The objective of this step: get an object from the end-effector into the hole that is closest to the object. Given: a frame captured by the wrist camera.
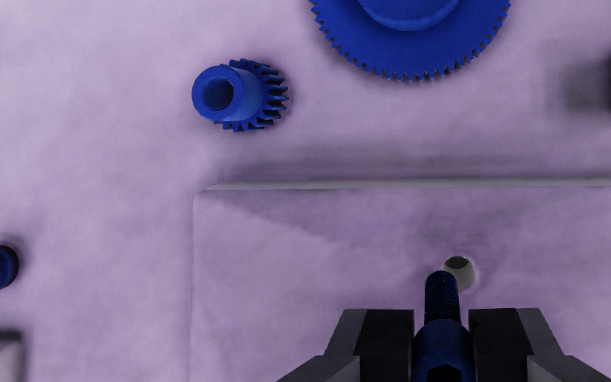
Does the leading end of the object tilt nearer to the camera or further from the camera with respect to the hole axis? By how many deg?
10° nearer
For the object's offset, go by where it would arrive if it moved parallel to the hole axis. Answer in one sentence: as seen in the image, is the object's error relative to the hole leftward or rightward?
Its error is leftward.
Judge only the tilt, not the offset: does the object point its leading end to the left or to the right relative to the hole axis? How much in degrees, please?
0°
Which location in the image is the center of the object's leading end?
(440, 284)
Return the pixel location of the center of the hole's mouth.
(458, 273)
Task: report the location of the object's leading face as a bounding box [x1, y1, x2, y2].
[424, 268, 457, 299]
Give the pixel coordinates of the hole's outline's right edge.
(474, 273)
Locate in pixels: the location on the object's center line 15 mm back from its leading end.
(442, 329)
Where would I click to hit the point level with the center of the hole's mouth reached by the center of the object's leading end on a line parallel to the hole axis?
(440, 275)
